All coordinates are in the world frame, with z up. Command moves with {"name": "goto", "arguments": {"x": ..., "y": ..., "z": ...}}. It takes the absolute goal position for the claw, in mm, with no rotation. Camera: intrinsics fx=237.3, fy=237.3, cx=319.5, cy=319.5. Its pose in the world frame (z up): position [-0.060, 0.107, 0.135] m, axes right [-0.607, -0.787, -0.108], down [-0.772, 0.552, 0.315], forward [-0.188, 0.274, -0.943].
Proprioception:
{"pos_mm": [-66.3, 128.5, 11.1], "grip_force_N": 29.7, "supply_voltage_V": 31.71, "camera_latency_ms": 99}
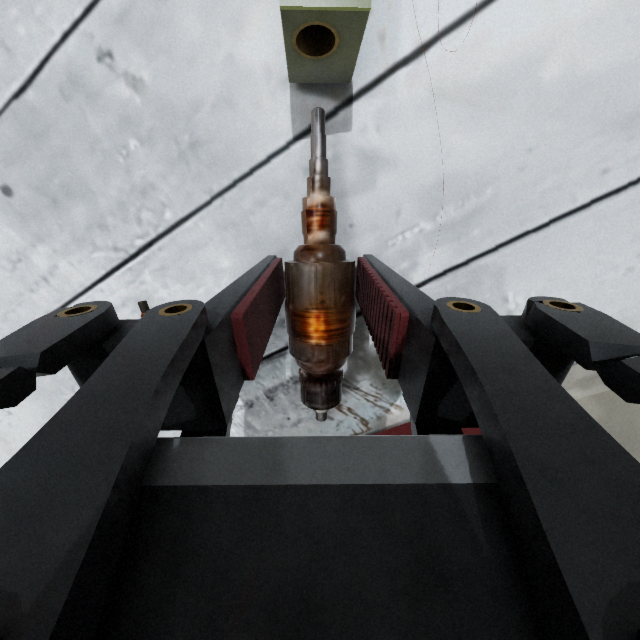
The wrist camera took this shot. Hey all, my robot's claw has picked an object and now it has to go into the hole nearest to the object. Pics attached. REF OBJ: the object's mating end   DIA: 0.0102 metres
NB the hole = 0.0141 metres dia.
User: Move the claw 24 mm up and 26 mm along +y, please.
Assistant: {"name": "goto", "arguments": {"x": -66.3, "y": 154.5, "z": 35.1}}
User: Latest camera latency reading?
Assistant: 99 ms
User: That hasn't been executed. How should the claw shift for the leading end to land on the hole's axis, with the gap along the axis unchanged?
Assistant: {"name": "goto", "arguments": {"x": -66.5, "y": 128.3, "z": 17.8}}
